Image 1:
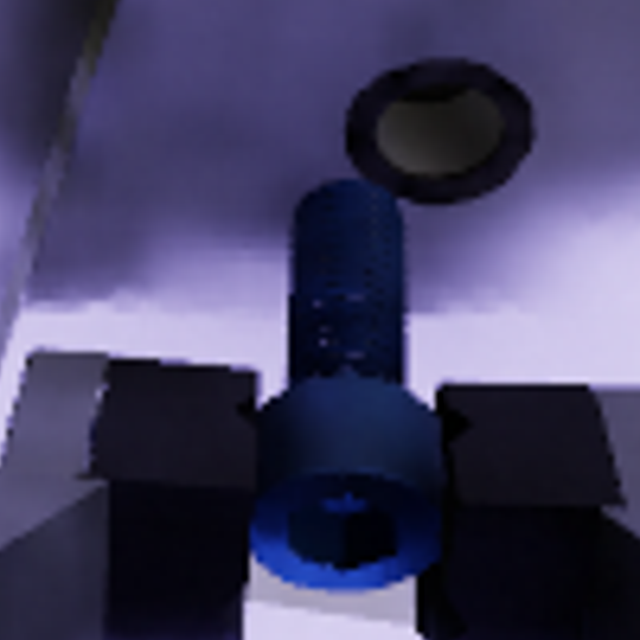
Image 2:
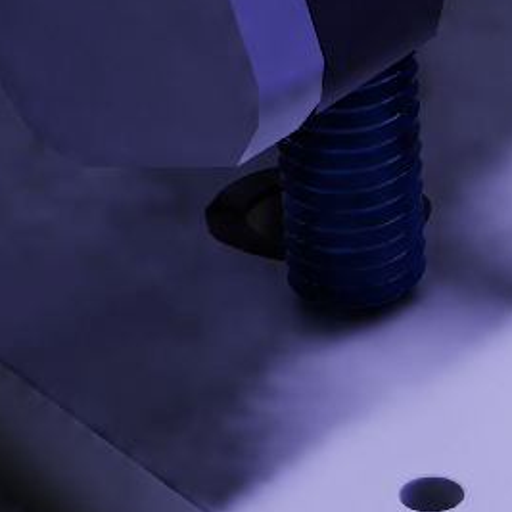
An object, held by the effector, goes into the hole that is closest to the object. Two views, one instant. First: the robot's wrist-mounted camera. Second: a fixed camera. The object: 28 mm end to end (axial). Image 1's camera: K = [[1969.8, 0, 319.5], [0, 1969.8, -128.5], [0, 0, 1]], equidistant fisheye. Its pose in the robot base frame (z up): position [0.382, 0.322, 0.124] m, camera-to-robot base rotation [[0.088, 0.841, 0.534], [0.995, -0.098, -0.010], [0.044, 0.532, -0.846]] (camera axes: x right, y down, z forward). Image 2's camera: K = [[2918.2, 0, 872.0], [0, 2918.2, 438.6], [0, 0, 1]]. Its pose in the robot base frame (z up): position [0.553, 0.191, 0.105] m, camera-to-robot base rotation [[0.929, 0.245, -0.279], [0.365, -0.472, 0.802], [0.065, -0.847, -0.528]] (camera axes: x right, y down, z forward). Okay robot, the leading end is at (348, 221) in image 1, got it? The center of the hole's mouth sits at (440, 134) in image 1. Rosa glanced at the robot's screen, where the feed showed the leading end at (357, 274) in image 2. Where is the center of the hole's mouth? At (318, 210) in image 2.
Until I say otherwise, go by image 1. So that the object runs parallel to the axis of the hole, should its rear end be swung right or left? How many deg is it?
right, 4°
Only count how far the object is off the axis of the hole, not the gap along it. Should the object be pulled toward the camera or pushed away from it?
pulled
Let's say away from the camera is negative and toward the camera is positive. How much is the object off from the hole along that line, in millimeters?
-6.5 mm
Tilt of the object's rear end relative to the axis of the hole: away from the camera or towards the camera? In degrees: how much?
away, 1°
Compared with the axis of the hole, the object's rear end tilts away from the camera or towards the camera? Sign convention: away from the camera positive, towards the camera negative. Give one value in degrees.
1
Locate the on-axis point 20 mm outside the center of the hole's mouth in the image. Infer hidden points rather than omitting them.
(469, 343)
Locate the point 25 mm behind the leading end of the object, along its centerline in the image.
(344, 498)
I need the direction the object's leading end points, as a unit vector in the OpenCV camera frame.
[0.02, -0.55, 0.84]
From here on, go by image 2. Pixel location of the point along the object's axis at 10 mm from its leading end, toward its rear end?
(348, 124)
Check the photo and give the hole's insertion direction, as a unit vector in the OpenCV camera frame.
[-0.06, 0.85, 0.53]
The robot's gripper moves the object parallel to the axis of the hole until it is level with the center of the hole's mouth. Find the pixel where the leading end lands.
(357, 284)
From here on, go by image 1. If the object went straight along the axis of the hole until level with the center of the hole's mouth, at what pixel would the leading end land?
(348, 215)
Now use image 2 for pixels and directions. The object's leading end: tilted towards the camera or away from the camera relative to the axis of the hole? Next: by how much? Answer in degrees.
away, 3°
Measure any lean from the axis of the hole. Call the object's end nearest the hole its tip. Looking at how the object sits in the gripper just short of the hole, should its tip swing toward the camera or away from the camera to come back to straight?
Its tip should swing 3° toward the camera.
